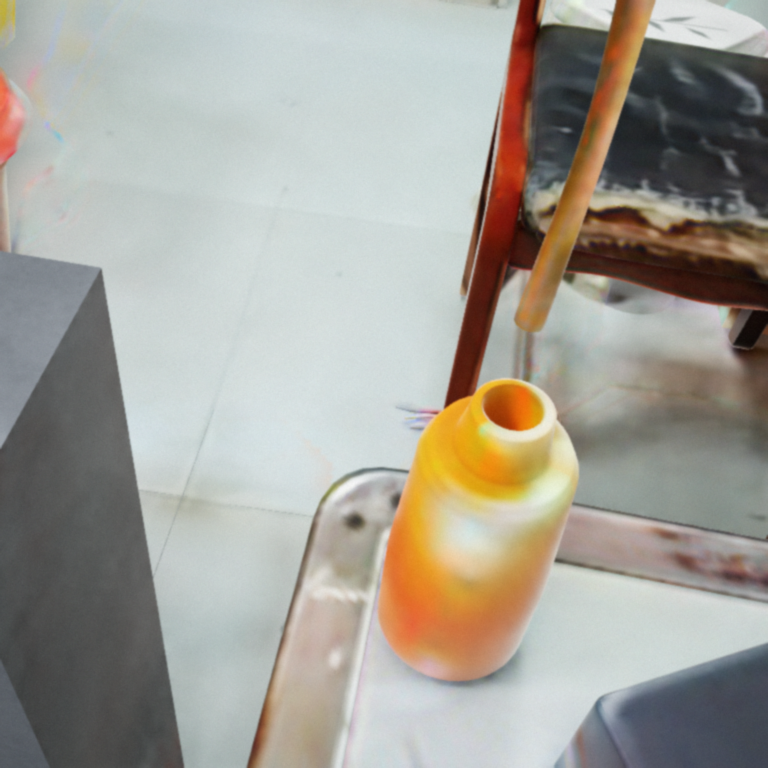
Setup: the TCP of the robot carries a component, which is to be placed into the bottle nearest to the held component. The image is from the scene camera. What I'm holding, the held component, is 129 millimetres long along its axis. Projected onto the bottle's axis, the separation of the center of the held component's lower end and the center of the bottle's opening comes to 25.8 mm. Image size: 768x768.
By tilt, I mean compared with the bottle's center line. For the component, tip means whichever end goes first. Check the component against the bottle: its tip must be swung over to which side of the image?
Right
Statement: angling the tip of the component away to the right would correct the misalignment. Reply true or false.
true
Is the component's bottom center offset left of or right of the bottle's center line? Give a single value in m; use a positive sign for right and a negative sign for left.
-0.0022
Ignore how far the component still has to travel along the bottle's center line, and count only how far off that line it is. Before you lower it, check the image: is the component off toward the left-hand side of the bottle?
Yes
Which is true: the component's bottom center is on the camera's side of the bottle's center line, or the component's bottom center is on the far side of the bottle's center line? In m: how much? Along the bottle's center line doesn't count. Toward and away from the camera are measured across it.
far side, 0.0003 m
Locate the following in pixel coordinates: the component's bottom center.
(528, 324)
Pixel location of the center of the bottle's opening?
(513, 407)
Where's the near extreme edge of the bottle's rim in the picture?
(507, 429)
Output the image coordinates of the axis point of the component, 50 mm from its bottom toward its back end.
(596, 120)
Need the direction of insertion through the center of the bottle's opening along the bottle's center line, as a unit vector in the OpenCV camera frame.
[-0.10, 0.68, 0.73]
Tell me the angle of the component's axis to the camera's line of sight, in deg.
48 degrees
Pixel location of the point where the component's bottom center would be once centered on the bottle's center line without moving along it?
(538, 328)
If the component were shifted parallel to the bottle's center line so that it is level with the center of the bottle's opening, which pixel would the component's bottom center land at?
(504, 404)
